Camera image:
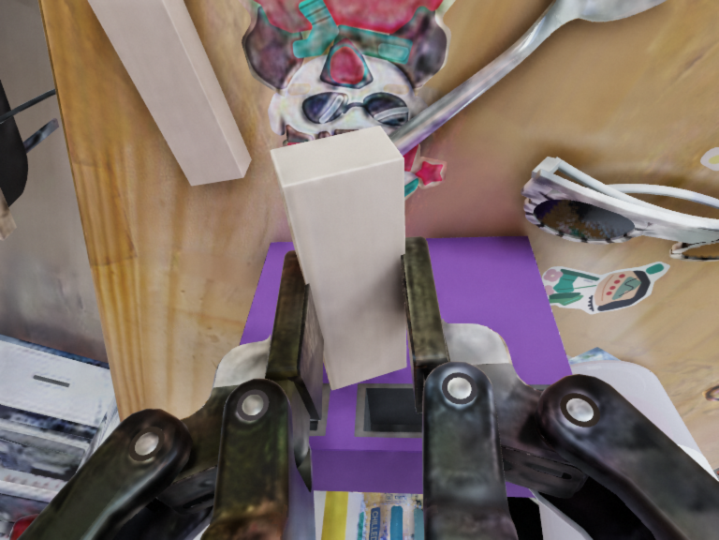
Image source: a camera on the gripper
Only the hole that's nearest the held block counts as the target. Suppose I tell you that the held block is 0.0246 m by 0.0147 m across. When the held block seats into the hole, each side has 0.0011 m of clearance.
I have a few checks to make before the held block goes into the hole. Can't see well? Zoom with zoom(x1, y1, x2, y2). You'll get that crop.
zoom(130, 100, 560, 530)
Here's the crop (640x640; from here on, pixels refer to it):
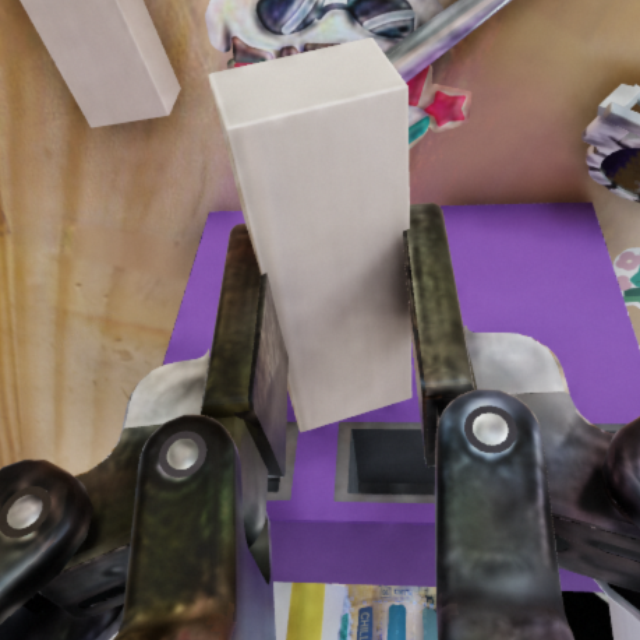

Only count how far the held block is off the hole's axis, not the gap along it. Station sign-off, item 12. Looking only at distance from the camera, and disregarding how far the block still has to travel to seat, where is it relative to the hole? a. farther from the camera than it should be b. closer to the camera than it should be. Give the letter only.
a

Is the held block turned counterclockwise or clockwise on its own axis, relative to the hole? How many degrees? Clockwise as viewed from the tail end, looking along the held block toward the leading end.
Counterclockwise, 20 deg

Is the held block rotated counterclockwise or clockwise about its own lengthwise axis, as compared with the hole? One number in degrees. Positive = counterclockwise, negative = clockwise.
20

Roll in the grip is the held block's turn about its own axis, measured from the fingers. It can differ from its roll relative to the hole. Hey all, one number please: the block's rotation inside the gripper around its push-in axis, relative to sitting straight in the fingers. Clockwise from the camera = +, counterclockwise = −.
-16°

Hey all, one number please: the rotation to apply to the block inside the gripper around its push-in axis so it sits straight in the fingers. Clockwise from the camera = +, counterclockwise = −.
16°

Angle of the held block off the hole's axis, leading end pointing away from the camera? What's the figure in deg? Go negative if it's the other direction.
1

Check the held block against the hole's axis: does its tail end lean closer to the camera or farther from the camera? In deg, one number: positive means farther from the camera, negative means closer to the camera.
-1

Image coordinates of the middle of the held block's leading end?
(346, 387)

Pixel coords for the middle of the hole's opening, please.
(404, 460)

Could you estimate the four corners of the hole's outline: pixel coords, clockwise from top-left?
(350, 428), (459, 429), (464, 495), (347, 493)

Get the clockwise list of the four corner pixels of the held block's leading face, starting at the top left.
(283, 376), (388, 345), (412, 398), (300, 433)

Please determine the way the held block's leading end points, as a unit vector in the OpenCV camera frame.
[0.08, 0.70, 0.71]

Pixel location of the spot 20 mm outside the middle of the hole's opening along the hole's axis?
(403, 415)

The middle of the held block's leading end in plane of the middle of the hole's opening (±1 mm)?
No

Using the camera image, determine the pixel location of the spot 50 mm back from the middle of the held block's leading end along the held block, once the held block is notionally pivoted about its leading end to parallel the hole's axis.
(322, 211)

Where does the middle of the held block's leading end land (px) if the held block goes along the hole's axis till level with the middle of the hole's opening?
(355, 449)

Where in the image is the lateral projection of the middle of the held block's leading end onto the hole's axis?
(402, 398)
